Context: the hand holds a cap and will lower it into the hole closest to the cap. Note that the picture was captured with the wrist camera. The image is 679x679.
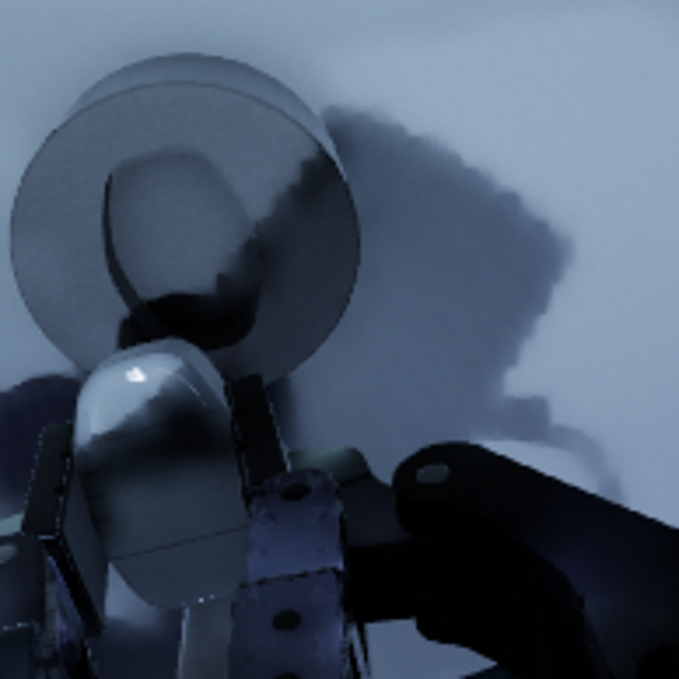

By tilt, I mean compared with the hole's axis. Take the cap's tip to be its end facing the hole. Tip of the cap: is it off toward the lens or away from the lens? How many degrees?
Away from the lens, 24°
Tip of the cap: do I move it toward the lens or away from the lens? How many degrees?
Toward the lens, 24°
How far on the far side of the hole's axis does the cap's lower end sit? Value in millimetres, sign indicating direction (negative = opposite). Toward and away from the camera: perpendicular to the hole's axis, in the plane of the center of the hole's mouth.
27
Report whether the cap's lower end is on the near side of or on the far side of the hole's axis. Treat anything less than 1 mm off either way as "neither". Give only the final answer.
far side
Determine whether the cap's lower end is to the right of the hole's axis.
yes
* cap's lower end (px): [174, 456]
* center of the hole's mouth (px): [182, 256]
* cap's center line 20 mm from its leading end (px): [165, 485]
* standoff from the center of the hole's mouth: 34 mm
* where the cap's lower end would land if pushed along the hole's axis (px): [185, 364]
